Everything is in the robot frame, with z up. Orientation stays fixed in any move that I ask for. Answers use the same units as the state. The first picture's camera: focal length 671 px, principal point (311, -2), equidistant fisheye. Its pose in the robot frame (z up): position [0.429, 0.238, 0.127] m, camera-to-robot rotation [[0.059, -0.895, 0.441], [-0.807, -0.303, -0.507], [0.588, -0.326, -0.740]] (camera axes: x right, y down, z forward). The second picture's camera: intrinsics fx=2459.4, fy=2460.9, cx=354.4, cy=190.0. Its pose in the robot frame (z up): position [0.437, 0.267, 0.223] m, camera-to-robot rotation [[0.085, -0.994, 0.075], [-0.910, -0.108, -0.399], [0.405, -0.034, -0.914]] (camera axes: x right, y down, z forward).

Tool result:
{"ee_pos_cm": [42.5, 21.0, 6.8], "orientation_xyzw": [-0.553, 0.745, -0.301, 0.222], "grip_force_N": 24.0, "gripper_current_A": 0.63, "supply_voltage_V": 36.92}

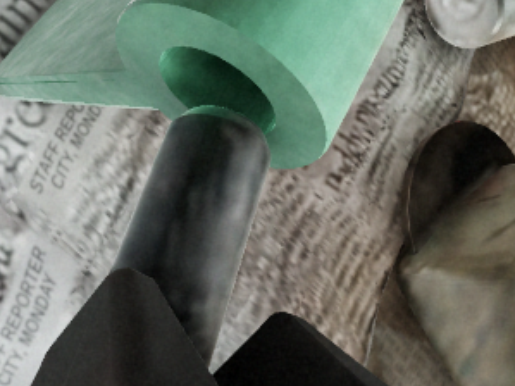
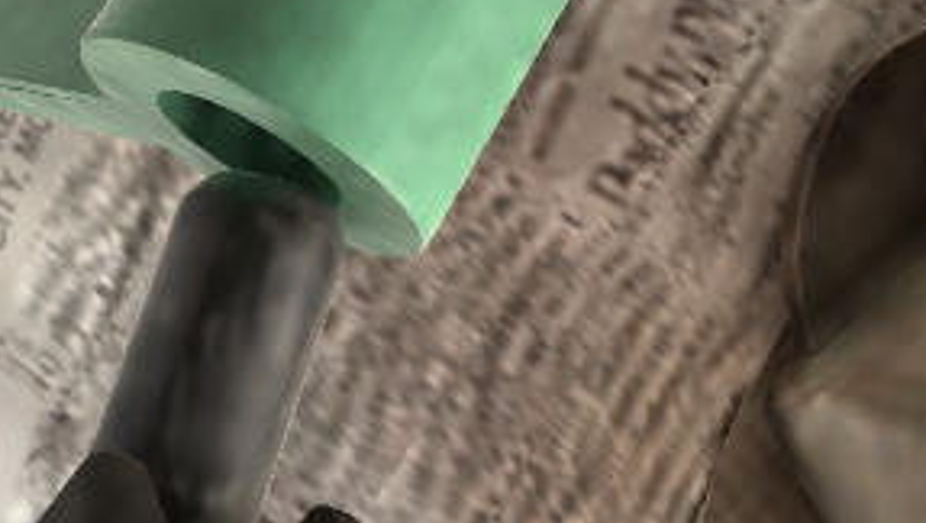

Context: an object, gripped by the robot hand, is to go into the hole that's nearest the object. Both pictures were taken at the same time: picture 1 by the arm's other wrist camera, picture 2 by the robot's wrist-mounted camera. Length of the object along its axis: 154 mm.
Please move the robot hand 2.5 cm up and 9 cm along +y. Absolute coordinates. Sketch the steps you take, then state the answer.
Now at [42.5, 21.0, 6.8]
Move by [0.0, 9.0, 2.5]
x: 42.5 + 0.0 = 42.5
y: 21.0 + 9.0 = 30.0
z: 6.8 + 2.5 = 9.3
=> [42.5, 30.0, 9.3]
